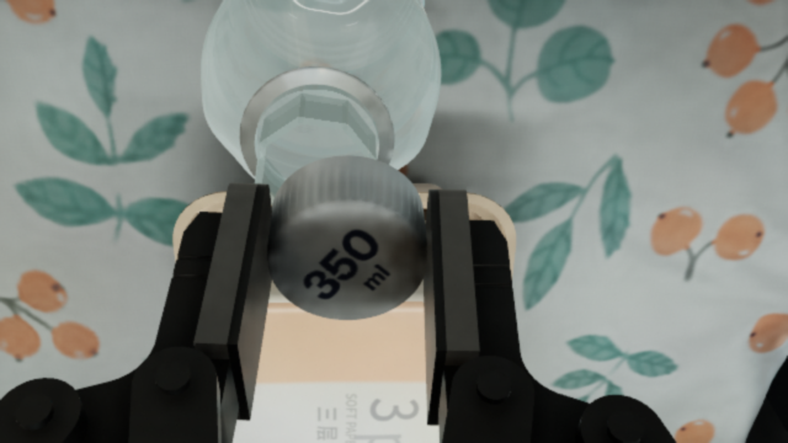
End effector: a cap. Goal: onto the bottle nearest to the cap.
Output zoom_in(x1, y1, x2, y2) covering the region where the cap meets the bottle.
zoom_in(180, 70, 510, 400)
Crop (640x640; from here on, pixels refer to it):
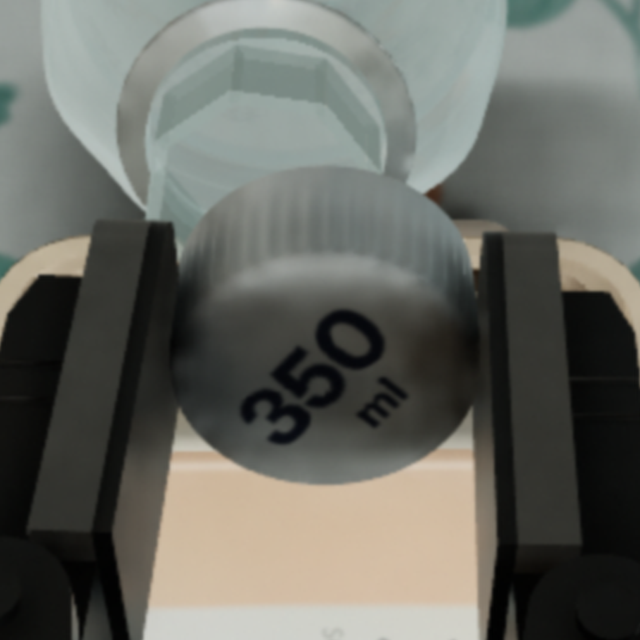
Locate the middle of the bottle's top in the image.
(262, 199)
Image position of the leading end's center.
(326, 284)
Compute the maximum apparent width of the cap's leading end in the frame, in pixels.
294
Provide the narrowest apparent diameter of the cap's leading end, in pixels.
228
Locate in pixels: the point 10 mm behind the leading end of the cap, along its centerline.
(326, 350)
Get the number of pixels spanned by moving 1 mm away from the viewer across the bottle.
8.7
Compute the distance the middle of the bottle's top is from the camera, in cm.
17.2 cm
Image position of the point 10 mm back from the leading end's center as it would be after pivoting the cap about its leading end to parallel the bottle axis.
(325, 338)
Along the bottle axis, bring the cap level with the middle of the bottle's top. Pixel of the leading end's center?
(326, 258)
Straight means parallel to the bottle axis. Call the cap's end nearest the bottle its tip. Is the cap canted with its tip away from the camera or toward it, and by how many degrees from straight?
Tip toward the camera, 8°
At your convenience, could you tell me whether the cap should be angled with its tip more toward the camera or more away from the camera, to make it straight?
Away
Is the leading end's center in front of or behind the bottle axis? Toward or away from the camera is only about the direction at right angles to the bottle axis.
Behind
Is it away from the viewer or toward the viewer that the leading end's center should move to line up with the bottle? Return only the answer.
Toward
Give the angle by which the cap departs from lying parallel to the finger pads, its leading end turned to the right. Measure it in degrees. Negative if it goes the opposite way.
-3
